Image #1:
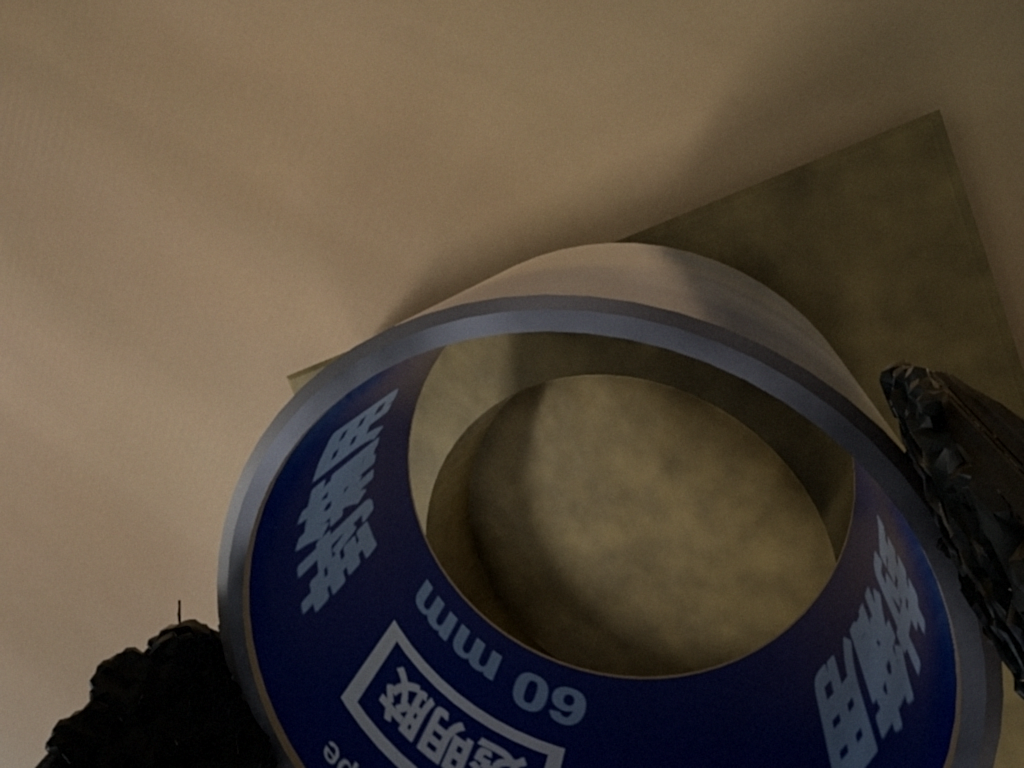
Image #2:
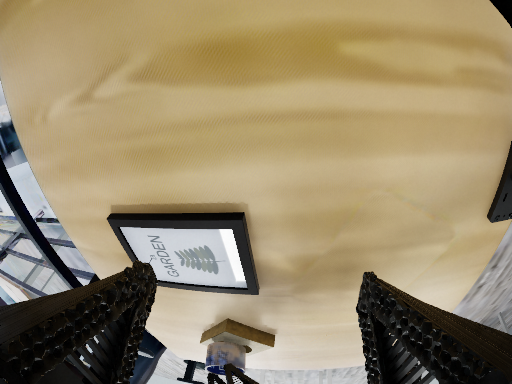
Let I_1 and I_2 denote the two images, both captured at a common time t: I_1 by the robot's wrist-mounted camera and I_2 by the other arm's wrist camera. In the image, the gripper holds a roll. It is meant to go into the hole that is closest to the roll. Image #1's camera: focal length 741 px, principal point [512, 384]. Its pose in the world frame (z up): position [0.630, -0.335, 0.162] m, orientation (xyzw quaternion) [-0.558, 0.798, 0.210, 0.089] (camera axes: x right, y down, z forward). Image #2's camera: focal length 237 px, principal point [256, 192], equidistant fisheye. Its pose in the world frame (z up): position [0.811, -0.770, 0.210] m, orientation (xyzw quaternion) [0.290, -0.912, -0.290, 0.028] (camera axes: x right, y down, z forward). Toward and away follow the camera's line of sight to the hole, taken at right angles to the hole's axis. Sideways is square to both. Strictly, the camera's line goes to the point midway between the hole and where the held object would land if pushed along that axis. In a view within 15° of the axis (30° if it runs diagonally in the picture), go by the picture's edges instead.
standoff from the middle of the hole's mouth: 13.8 mm
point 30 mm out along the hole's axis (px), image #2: [231, 359]
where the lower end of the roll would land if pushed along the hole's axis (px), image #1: [633, 459]
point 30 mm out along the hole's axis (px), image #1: [564, 664]
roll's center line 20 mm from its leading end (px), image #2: [225, 357]
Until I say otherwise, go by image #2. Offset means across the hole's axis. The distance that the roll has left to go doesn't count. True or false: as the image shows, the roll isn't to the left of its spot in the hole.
False
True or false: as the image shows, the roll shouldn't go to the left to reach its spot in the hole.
True
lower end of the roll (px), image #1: [615, 486]
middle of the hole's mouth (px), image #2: [233, 347]
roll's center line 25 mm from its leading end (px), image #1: [596, 555]
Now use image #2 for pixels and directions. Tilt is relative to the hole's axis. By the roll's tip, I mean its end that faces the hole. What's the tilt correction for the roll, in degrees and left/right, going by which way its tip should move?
7° right
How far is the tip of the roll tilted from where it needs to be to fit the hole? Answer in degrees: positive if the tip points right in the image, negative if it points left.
-7°
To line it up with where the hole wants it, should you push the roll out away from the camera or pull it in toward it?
Push out
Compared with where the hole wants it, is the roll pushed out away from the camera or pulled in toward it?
Pulled in
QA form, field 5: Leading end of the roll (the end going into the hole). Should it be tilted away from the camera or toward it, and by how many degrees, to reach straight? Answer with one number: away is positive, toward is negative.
-5°
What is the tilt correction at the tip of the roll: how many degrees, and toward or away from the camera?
5° toward the camera
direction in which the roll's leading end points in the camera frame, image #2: [-0.01, -0.50, 0.87]
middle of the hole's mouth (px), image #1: [611, 578]
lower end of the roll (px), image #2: [226, 349]
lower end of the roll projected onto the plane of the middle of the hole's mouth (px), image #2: [227, 343]
